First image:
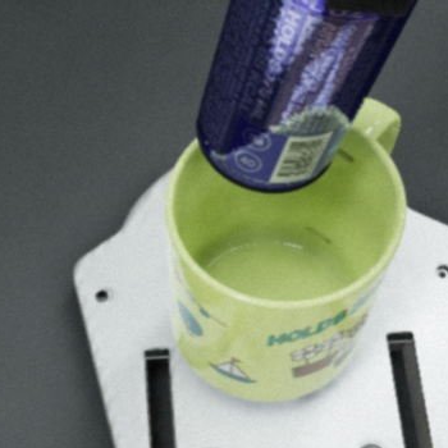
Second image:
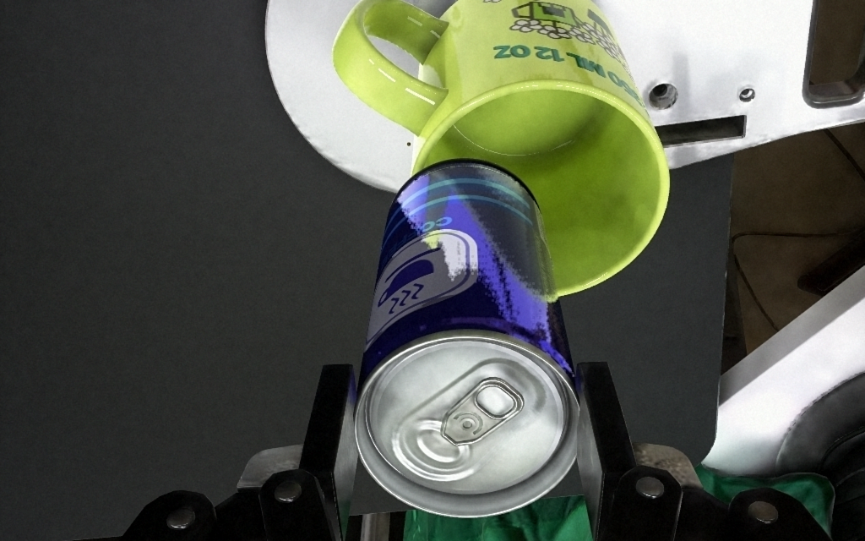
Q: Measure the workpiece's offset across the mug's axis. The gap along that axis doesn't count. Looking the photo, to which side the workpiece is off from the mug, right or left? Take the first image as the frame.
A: Left
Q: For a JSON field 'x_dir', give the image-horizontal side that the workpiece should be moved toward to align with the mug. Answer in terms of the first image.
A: right
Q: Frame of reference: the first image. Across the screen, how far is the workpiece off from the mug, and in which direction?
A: 10 mm to the left
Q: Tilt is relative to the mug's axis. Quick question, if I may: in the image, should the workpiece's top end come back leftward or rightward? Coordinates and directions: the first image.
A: It should come back 10° leftward.
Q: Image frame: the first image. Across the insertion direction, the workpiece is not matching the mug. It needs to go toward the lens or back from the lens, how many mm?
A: Toward the lens, 24 mm.
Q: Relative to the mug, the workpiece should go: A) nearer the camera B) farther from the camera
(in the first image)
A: A
